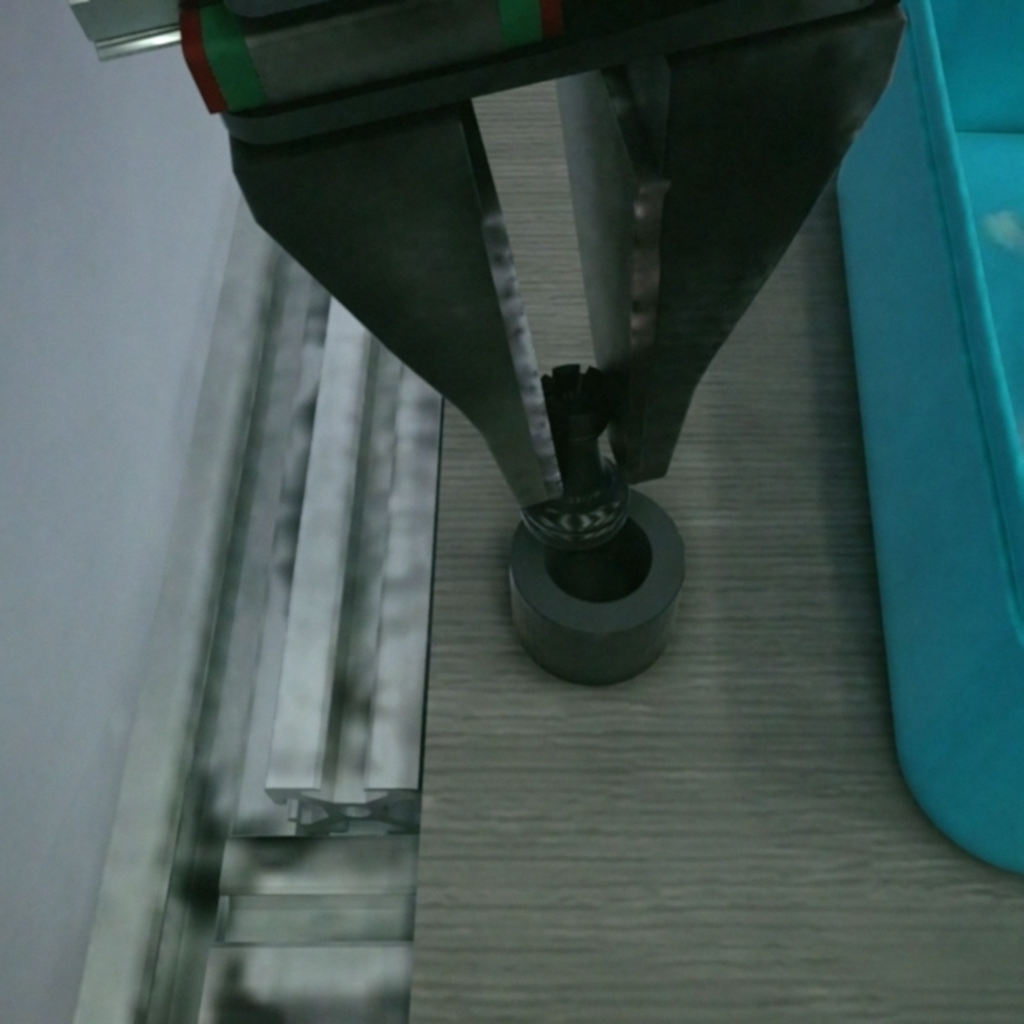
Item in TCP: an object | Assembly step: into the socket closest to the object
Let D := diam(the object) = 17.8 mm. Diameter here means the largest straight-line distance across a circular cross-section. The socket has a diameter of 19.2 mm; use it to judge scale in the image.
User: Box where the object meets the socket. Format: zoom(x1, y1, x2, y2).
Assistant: zoom(360, 320, 710, 670)
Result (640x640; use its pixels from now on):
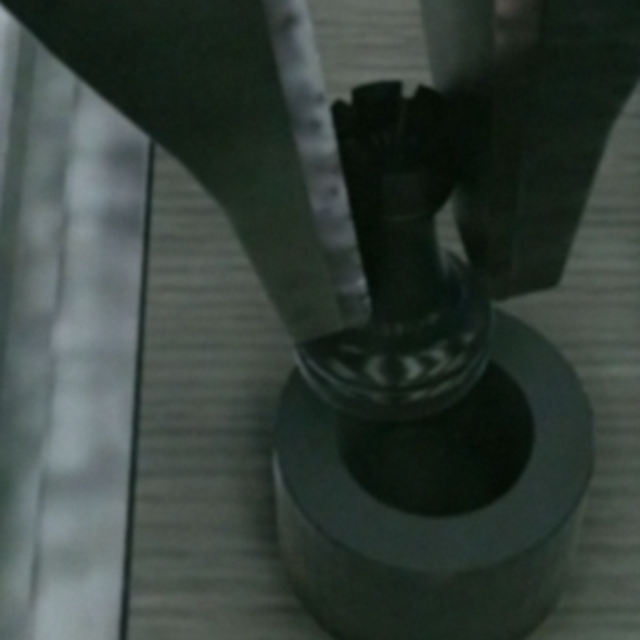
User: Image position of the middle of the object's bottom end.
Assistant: (391, 347)
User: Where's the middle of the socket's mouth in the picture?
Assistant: (434, 428)
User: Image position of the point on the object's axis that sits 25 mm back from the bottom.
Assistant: (392, 146)
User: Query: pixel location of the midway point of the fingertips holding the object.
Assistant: (389, 169)
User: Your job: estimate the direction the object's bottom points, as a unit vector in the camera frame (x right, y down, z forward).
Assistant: [0.04, 0.64, 0.76]
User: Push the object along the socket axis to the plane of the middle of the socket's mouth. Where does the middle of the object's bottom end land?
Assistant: (388, 439)
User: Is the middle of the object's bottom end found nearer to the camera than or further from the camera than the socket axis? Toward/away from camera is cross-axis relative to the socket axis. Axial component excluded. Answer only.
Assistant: nearer
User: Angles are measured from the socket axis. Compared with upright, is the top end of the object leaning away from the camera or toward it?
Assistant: away
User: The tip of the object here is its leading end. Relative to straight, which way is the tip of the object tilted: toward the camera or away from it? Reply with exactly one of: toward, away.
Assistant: toward
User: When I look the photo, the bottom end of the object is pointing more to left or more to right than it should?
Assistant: right
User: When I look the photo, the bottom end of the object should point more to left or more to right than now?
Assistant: left
